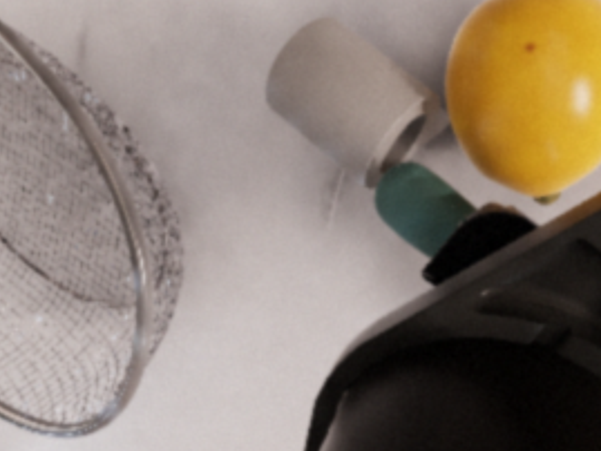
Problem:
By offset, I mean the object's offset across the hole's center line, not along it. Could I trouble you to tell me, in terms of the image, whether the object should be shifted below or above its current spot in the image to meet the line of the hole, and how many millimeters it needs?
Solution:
Above, 13.1 mm

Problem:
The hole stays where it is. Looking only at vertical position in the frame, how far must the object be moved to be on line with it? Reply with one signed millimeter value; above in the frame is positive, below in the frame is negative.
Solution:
+13.1 mm
